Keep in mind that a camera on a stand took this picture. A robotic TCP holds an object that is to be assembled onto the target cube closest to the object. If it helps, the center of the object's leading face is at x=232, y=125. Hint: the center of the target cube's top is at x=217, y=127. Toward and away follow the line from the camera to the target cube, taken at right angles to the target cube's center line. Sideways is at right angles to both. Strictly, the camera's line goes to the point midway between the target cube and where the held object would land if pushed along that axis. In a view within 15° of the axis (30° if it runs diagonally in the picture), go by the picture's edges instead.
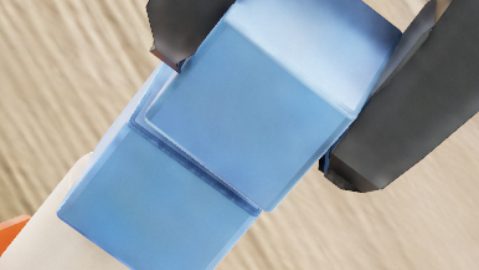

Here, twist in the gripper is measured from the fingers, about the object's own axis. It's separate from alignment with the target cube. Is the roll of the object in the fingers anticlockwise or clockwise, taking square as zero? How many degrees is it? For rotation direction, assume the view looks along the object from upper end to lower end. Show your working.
Across its lower end, its midline runs from x=169, y=77 to x=295, y=173
Square in the fingers, that would run from x=168, y=78 to x=295, y=172
So it's rolled about 1° clockwise
Answer: 1 degree clockwise
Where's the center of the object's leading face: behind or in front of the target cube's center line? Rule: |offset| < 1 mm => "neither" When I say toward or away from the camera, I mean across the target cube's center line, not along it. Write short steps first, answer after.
Lower end at x=232, y=125, target cube at x=217, y=127
Gap along the axis ≈ 4.2 mm
Pushed straight on, it lands at x=220, y=139
Its miss has a component of 7.8 px toward the viewer
Scale that way ≈ 3.34 px/mm
Offset = 7.8 / 3.34 = 2.3 mm
Answer: In front
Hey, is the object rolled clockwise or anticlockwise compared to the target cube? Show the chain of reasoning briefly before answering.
Across its lower end, its midline runs from x=169, y=77 to x=295, y=173
Matched to the target cube, that would run from x=168, y=78 to x=296, y=172
So it's rolled about 2° clockwise
Answer: Clockwise
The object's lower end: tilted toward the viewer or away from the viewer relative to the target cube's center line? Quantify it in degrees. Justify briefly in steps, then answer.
If it were straight, the object would be seen about 53° from end-on
It's seen about 50° from end-on
Its upper end leans 53 - 50 = 3° toward the viewer, so its lower end points away from the viewer
Answer: 3 degrees away
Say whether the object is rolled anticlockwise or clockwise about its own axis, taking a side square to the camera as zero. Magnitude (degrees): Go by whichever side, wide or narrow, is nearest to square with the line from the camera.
5 degrees anticlockwise
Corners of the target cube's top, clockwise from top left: x=176, y=40, x=305, y=133, x=260, y=216, x=126, y=120
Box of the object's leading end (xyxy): [139, 35, 321, 218]
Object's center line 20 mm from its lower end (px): x=288, y=59
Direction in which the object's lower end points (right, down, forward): [-0.53, 0.60, 0.60]
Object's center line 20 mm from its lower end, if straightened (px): x=288, y=56
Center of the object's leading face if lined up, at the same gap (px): x=229, y=113
